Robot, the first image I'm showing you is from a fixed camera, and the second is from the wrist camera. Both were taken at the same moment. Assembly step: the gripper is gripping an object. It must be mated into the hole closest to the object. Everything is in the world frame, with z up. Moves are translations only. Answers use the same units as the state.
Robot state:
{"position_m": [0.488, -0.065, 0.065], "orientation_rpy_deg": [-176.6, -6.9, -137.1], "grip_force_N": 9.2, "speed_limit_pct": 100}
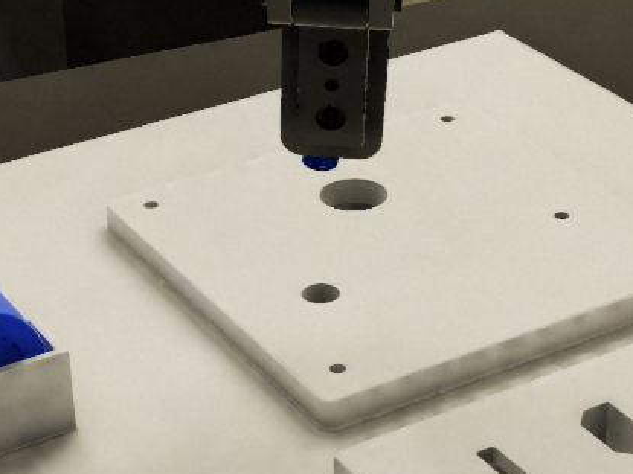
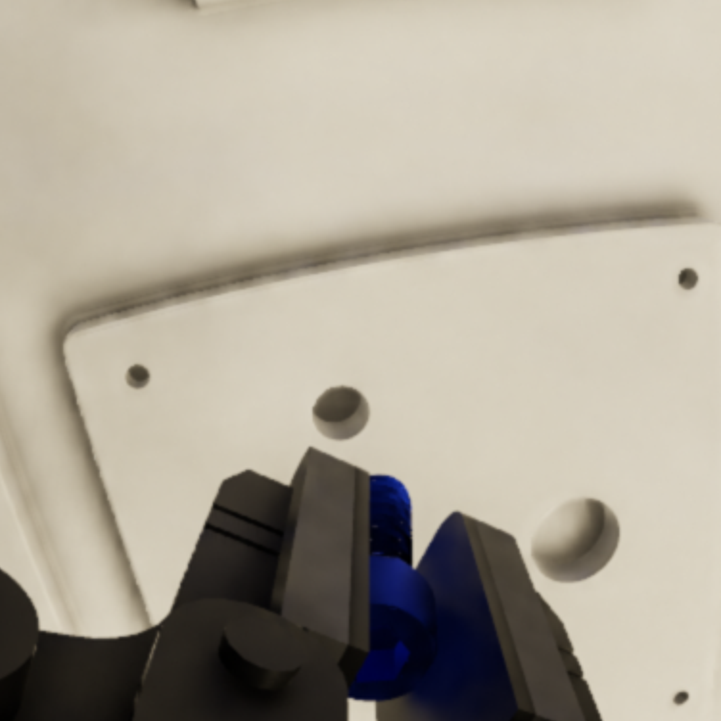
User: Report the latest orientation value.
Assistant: [-176.6, -6.9, -137.1]

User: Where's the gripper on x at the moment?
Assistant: 0.488

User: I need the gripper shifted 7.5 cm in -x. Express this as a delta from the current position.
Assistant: [-0.075, 0.000, 0.000]
